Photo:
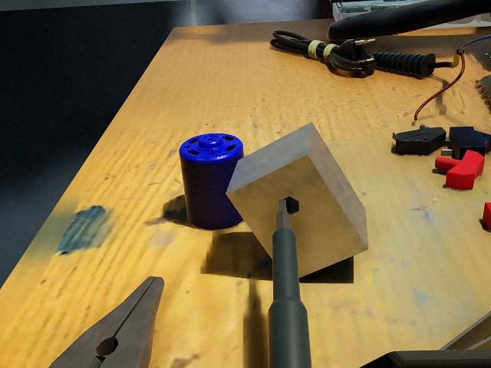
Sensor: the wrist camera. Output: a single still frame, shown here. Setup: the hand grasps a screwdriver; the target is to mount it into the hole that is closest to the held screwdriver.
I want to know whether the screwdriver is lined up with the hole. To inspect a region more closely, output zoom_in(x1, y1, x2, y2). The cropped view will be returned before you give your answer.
zoom_in(230, 150, 340, 260)
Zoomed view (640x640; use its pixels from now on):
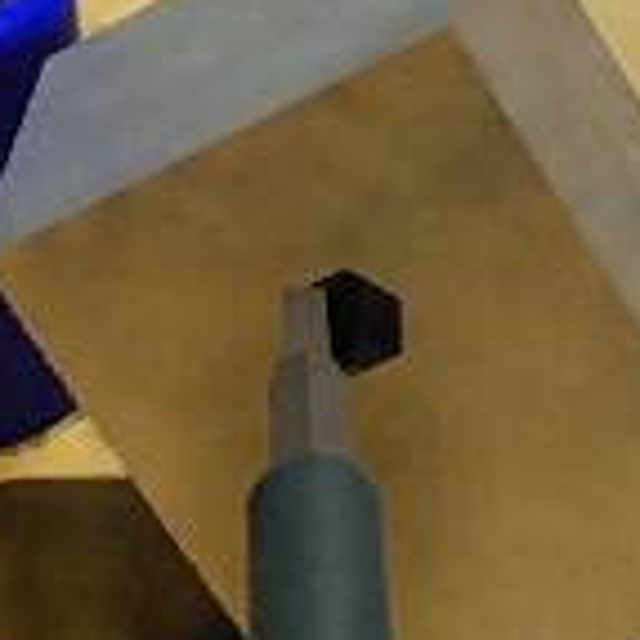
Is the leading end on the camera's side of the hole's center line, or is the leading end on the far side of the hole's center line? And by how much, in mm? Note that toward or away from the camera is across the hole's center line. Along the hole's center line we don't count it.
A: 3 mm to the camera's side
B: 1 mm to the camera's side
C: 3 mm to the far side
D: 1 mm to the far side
A
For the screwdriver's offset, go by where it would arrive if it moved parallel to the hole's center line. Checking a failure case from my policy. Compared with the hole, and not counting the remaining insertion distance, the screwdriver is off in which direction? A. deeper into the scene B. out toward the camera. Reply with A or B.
B
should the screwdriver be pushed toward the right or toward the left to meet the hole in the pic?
toward the right
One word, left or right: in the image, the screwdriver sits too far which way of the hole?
left
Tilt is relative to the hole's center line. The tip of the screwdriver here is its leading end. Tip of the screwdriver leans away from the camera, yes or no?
No
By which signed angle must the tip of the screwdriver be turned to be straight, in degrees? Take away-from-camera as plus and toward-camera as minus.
+7°
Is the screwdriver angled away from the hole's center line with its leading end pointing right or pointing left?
left
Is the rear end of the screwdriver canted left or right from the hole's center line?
right
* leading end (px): x=303, y=290
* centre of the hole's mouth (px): x=347, y=323
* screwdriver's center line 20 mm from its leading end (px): x=314, y=531
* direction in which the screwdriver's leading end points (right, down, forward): [0.02, -0.60, 0.80]
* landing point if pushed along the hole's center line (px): x=307, y=271
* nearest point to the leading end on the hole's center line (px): x=344, y=343
